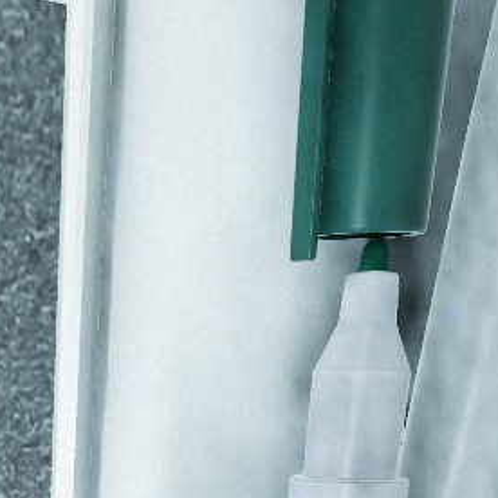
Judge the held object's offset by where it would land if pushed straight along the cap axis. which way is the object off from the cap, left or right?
right
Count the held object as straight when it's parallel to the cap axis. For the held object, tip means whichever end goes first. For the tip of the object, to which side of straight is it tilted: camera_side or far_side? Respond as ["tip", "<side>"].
["tip", "far_side"]
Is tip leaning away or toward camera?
away
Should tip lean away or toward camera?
toward
